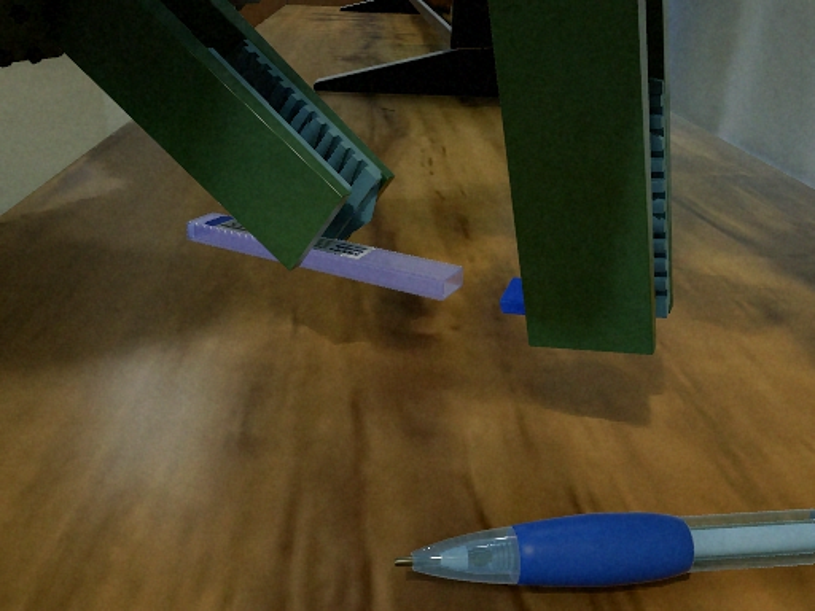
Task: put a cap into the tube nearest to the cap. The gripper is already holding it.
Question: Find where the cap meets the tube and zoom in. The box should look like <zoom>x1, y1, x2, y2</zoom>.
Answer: <zoom>410, 220, 570, 380</zoom>
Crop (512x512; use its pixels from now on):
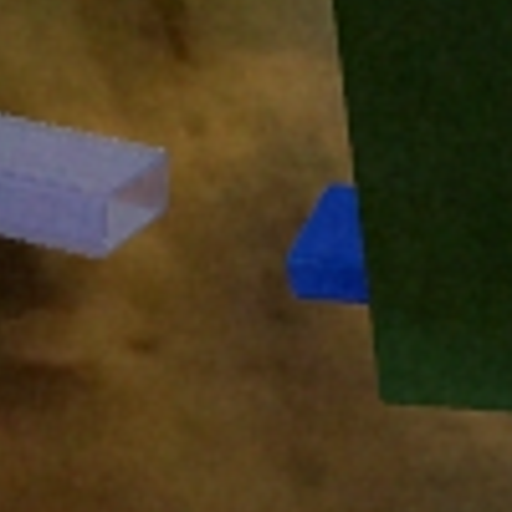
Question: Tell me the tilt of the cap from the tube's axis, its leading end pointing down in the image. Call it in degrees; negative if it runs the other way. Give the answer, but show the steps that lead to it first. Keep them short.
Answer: Leading end at [310, 240]
10 mm back along its center line: [458, 249]
If it were straight, that would be at [456, 273]
The difference has a component of 24.0 px up in the image
At about 15.58 px/mm, that's 24.0 / 15.58 = 1.5 mm
Its back end leans asin(1.5 / 10) = 9° that way, so its leading end points down in the image
Final answer: +9
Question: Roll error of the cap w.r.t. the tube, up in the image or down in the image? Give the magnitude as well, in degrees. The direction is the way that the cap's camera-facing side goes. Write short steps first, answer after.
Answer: Across its leading end, its midline runs from [306, 218] to [313, 262]
Matched to the tube, that would run from [308, 215] to [311, 265]
So it's rolled about 15° down in the image
Final answer: 15 degrees down
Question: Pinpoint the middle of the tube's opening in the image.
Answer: [136, 204]
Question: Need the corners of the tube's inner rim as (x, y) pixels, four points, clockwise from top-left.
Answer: [107, 199], [167, 157], [164, 208], [103, 251]
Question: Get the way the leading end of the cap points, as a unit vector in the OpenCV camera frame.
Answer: [-0.89, -0.06, 0.44]
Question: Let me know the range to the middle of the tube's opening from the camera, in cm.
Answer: 18.1 cm
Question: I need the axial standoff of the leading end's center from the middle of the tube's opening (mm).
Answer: 12.5
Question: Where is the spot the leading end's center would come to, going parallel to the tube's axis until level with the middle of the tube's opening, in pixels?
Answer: [137, 201]
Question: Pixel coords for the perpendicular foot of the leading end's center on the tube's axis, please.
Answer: [309, 243]
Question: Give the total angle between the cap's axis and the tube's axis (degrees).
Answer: 9
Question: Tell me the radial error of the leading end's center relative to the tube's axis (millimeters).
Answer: 0.2
